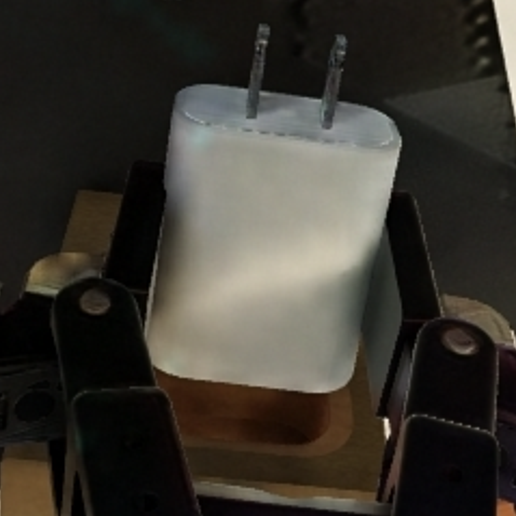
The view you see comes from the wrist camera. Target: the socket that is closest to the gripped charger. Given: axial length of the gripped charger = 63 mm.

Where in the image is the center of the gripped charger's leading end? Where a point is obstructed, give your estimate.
(247, 351)
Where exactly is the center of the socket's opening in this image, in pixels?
(229, 395)
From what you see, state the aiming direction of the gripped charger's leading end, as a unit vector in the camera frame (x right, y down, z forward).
[-0.15, 0.92, 0.36]
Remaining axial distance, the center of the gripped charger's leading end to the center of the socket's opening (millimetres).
14 mm
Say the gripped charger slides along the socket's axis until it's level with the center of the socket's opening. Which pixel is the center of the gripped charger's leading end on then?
(238, 410)
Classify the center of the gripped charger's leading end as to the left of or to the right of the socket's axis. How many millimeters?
right, 2 mm
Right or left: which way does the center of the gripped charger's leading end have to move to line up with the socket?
left
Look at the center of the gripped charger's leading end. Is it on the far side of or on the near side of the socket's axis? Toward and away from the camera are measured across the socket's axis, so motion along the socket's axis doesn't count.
near side
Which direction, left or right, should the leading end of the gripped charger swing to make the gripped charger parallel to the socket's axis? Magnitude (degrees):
right, 1°
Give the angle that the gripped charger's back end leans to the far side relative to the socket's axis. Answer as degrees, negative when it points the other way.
7
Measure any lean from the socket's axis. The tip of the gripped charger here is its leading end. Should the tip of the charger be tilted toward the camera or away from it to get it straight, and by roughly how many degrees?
Away from the camera, 7°
